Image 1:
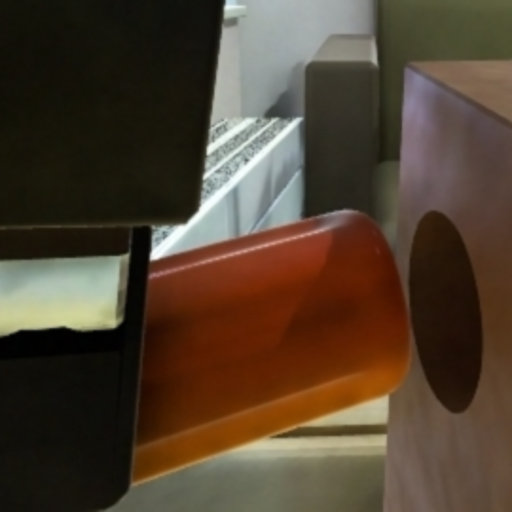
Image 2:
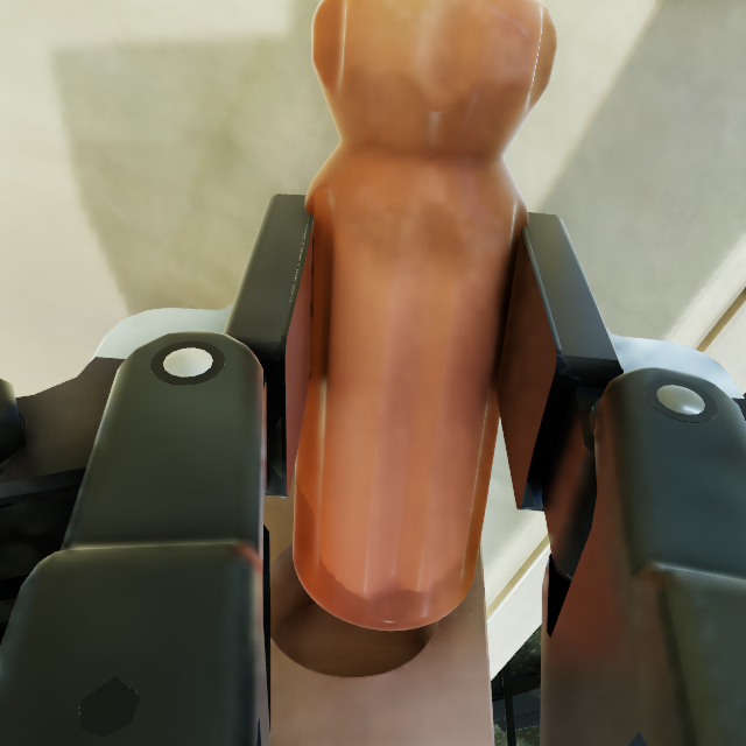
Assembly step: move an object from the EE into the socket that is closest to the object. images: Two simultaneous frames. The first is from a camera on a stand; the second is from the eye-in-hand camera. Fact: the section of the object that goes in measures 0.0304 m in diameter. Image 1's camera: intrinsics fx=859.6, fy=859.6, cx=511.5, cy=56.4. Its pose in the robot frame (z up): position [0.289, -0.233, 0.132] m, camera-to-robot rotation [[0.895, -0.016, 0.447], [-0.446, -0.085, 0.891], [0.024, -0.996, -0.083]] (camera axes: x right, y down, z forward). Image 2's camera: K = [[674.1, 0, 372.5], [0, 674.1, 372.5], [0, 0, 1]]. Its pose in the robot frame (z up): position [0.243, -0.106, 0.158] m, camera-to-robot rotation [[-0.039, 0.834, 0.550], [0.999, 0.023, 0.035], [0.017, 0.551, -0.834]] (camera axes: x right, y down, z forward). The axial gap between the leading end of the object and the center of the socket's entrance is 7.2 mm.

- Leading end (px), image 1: (389, 291)
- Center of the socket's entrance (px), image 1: (441, 309)
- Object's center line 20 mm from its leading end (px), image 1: (267, 328)
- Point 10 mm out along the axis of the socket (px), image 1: (383, 318)
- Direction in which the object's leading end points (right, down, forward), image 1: [0.90, -0.18, 0.39]
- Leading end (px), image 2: (382, 577)
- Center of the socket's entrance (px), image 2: (351, 593)
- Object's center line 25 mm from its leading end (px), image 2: (395, 449)
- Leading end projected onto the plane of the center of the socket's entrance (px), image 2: (380, 604)
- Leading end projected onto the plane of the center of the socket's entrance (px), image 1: (430, 286)
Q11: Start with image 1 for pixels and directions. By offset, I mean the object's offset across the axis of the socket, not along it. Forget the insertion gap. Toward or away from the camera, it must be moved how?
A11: Toward the camera
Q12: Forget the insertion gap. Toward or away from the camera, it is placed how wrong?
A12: Too far away from the camera
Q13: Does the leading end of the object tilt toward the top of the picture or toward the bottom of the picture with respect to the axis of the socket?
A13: Up
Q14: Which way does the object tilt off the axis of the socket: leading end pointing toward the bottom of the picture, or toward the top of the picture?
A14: Up
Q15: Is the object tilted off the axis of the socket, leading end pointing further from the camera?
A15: No
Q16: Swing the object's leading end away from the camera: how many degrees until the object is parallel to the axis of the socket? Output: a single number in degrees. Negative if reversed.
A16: 6
